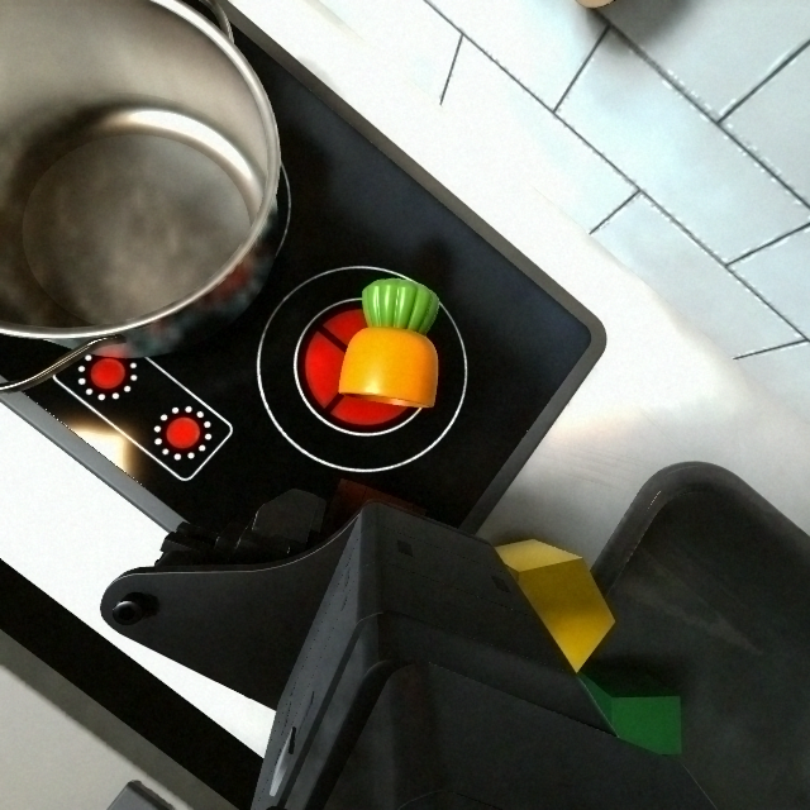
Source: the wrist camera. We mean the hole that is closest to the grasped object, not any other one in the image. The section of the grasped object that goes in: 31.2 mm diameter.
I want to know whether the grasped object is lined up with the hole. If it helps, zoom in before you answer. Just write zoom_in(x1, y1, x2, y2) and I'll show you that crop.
zoom_in(270, 330, 520, 580)
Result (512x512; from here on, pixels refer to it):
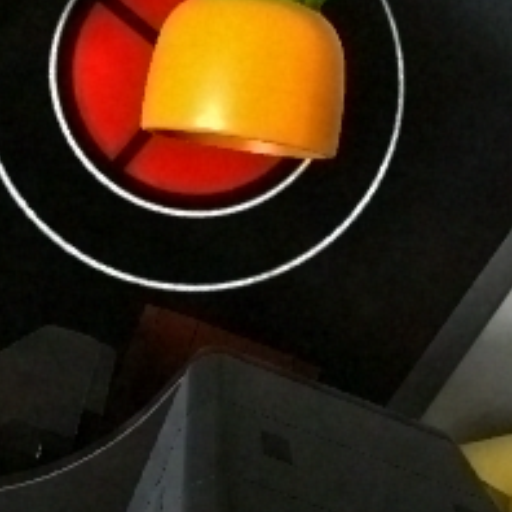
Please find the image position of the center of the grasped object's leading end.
(234, 335)
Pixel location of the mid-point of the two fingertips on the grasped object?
(194, 444)
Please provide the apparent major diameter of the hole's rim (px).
175 px
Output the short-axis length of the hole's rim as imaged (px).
11 px
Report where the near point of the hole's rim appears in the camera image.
(238, 137)
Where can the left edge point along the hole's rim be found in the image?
(150, 130)
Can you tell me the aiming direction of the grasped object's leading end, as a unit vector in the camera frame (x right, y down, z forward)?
[0.35, -0.91, 0.24]
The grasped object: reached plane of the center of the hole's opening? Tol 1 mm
no
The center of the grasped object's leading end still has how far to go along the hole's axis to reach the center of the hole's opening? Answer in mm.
33.4 mm
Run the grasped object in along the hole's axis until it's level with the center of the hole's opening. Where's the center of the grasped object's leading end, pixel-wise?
(263, 142)
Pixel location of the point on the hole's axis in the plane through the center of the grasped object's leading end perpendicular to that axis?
(212, 320)
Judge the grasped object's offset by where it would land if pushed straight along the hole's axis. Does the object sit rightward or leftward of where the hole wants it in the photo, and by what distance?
Rightward, 4.4 mm
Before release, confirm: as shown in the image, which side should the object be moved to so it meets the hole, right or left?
Left
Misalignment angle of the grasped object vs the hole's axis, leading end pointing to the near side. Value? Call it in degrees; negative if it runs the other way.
-10
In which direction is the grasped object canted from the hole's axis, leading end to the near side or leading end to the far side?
far side
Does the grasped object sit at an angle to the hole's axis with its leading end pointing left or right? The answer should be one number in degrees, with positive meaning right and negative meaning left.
13
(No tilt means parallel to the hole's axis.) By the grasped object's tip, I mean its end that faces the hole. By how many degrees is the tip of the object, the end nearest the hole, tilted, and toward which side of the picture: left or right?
13° to the right
